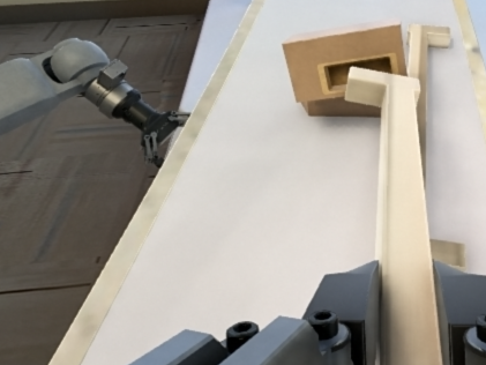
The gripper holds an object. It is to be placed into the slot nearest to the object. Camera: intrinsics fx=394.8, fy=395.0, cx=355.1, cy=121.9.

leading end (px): (382, 83)
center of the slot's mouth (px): (358, 74)
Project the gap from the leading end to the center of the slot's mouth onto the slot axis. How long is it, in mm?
Unclear from this far: probably 0 to 24 mm. A closer look would help.
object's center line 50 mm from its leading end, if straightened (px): (377, 114)
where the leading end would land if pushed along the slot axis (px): (383, 74)
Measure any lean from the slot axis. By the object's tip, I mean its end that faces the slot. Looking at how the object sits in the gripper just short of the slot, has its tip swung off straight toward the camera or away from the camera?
Its tip has swung 7° toward the camera.
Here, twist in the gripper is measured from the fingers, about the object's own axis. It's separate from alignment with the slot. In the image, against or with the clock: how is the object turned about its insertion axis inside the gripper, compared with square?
with the clock
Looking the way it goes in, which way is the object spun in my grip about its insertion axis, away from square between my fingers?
Clockwise
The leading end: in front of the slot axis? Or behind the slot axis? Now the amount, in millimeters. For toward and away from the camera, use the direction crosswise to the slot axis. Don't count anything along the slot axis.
in front, 4 mm
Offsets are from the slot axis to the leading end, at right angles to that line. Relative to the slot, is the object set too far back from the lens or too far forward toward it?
Too far forward toward the lens, 4 mm.
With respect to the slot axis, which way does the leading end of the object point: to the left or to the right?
left
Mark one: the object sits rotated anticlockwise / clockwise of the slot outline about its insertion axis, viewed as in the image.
clockwise
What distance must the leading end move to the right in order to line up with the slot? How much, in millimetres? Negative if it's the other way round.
-16
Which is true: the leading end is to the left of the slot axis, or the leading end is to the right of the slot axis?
right
